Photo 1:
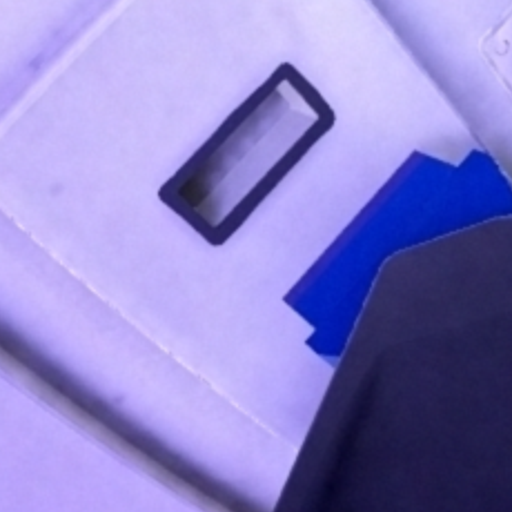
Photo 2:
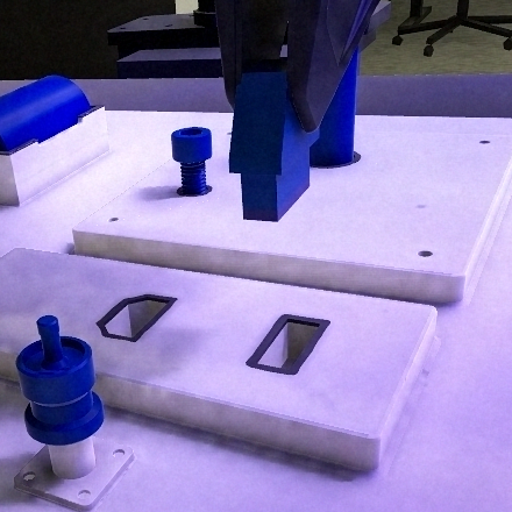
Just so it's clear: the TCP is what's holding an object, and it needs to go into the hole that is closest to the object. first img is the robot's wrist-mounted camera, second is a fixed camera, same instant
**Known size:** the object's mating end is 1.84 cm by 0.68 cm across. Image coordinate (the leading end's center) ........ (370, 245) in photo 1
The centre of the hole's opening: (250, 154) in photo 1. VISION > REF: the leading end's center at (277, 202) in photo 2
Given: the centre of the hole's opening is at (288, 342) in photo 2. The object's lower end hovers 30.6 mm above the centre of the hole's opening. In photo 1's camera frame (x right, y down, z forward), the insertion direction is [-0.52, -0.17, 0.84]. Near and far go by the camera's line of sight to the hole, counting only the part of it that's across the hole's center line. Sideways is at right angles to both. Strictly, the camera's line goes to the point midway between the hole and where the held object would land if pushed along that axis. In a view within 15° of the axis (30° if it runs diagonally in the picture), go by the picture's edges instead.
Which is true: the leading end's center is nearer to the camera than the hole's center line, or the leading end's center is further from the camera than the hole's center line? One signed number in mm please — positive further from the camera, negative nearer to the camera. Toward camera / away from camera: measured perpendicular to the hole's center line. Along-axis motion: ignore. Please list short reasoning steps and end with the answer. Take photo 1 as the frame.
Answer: Photo 1: leading end at (370, 245), hole at (250, 154)
Photo 2: leading end at (277, 202), hole at (288, 342)
Let g be the gap along the axis, d the offset away from photo 1's camera, and s the offset downward in photo 1
s ≈ 1.6 mm
In photo 1 it looks 13.8 mm out along the axis: 0.38 g + 0.92 d - 0.02 s = 13.8
In photo 2 it looks 27.0 mm out along the axis: 0.85 g + 0.06 d + 0.52 s = 27.0
Solving: g = 30.6 mm, d = 2.4 mm
So: 2.4
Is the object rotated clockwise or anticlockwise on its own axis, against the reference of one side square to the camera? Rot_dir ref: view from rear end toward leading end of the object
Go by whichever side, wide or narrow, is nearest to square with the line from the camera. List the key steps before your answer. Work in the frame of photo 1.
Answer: Across its leading end, its midline runs from (304, 320) to (434, 172)
Square to the camera, that would run from (319, 329) to (422, 160)
So it's rolled about 12° clockwise
So: Clockwise
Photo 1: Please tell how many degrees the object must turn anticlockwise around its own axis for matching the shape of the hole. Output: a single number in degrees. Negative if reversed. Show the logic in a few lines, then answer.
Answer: Across its leading end, its midline runs from (304, 320) to (434, 172)
Matched to the hole, that would run from (304, 319) to (435, 173)
So it's rolled about 1° anticlockwise
So: -1
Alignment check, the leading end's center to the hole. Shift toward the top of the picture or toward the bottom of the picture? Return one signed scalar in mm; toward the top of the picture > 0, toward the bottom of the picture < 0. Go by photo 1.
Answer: 1.6
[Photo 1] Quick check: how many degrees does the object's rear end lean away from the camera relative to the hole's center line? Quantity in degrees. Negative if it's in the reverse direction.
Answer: 1
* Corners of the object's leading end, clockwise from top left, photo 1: (414, 149), (453, 194), (327, 339), (281, 299)
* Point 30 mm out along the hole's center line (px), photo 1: (359, 217)
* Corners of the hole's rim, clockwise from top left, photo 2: (287, 318), (321, 323), (290, 370), (254, 363)
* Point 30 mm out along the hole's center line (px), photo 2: (288, 208)
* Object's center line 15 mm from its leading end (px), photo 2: (275, 124)
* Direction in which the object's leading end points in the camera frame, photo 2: [0.15, 0.85, 0.50]
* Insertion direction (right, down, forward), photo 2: [0.13, 0.86, 0.50]
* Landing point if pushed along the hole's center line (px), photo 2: (278, 338)
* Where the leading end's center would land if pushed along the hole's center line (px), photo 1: (258, 174)
